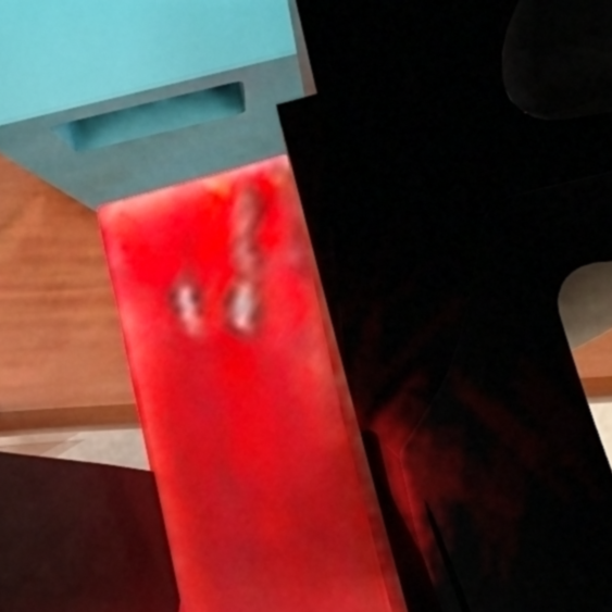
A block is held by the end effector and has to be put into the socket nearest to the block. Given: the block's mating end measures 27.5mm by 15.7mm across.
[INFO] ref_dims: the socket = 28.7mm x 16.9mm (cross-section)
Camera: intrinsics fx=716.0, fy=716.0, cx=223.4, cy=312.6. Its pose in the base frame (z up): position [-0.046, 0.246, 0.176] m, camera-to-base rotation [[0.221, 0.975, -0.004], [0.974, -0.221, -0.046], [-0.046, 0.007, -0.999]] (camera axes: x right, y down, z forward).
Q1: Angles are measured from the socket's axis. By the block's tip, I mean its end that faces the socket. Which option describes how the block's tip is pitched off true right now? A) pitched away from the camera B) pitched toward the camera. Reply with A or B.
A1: A

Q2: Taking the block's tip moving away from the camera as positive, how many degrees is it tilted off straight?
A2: 4°

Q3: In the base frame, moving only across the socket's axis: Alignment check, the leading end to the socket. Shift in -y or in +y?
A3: -y

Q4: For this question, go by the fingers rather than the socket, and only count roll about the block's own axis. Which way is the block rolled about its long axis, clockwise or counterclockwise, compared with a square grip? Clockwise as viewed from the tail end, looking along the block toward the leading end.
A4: Counterclockwise

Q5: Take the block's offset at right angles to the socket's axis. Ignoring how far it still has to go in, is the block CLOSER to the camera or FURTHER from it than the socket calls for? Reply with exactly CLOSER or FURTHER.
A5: CLOSER

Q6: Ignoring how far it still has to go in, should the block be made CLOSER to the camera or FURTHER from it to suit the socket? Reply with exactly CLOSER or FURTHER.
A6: FURTHER

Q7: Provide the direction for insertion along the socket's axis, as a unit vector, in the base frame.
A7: [-1.00, 0.00, 0.00]

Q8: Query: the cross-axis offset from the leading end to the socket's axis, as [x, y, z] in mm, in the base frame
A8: [0.0, -5.4, -9.1]

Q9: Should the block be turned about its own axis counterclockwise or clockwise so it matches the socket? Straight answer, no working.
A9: Clockwise

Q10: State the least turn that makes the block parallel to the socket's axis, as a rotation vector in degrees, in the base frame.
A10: [0, 4, 0]

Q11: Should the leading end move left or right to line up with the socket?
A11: Left

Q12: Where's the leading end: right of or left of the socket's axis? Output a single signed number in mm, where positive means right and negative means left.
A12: 5
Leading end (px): [203, 188]
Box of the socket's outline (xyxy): [47, 79, 245, 152]
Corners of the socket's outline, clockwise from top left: [47, 127], [244, 79], [245, 112], [77, 152]
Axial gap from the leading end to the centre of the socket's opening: 14 mm
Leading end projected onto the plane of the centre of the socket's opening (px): [181, 93]
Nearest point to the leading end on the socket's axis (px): [173, 206]
